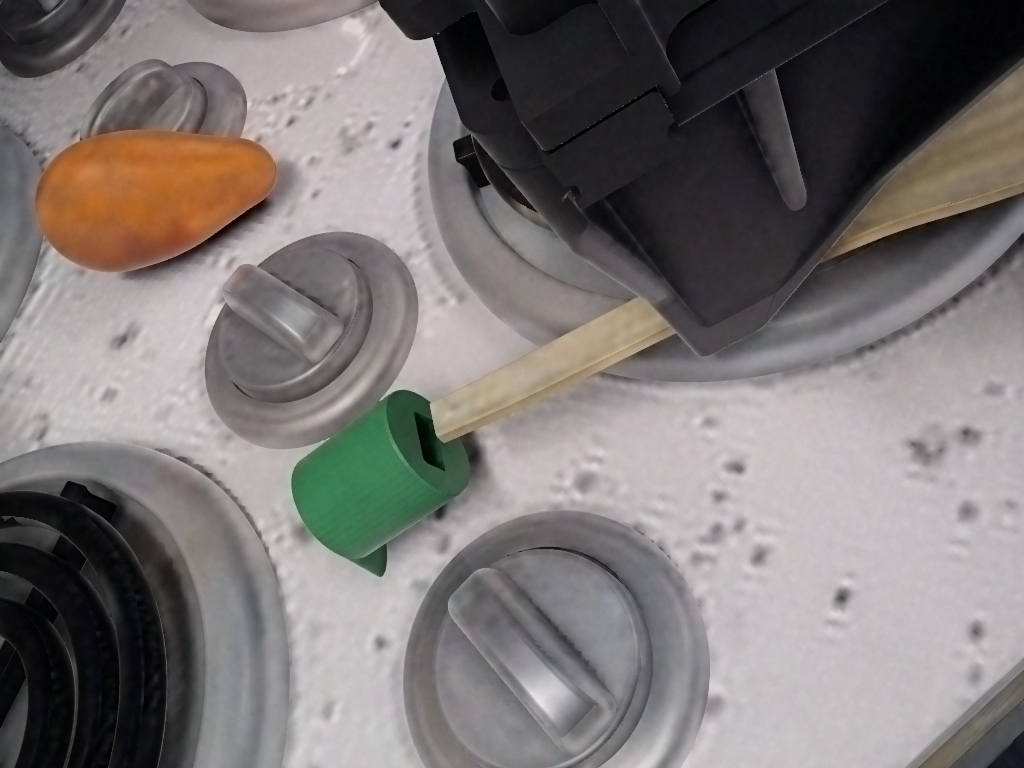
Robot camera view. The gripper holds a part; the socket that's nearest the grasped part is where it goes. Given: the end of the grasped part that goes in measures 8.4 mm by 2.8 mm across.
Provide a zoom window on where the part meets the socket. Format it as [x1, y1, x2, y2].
[340, 310, 590, 560]
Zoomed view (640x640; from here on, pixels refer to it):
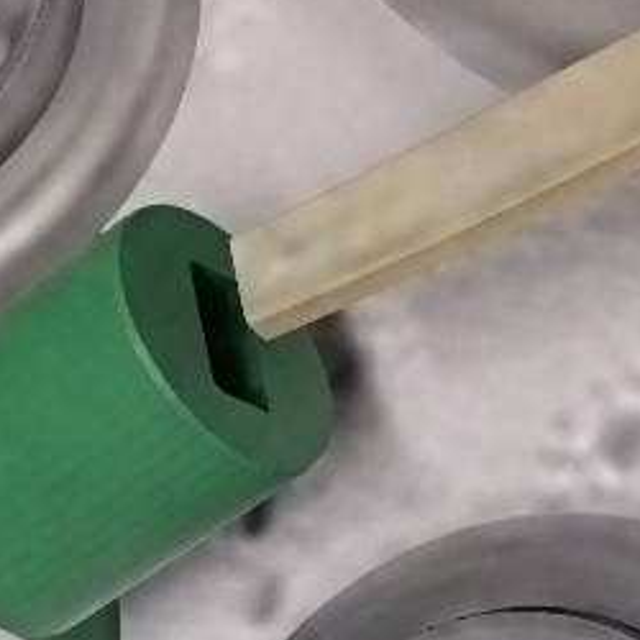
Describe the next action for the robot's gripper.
Swing the part's tail end 8 degrees up in the image and 9 degrees toward the camera, pivoting on its leading end. Shift the part 1.9 mm down in the image and 1.8 mm away from the camera. Then guide it straight in.
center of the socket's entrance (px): [229, 334]
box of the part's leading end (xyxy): [228, 236, 266, 342]
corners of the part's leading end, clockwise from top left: [228, 236], [248, 255], [266, 342], [245, 323]
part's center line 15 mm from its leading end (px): [439, 193]
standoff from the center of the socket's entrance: 4.1 mm
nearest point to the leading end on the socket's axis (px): [272, 304]
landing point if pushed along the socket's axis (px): [203, 319]
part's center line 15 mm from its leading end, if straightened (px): [413, 171]
